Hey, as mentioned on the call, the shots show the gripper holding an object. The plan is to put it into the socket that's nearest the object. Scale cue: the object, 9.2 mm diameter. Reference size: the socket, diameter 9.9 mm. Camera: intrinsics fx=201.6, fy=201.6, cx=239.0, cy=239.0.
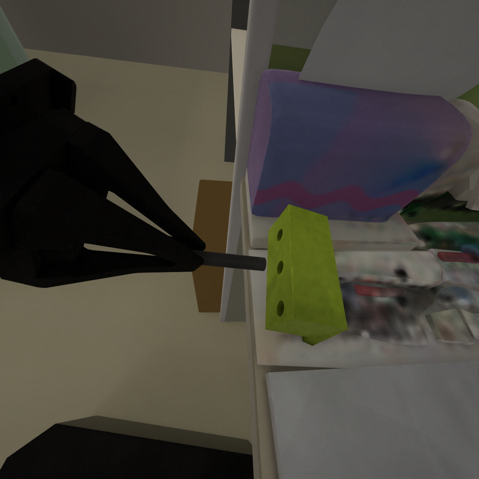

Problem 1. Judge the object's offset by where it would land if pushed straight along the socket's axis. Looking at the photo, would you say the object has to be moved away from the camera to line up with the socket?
Yes

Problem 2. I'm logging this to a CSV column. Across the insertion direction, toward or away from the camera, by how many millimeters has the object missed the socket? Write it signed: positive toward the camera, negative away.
4

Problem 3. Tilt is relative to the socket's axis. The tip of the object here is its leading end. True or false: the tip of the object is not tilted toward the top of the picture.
False

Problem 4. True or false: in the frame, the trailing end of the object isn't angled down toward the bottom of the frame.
False
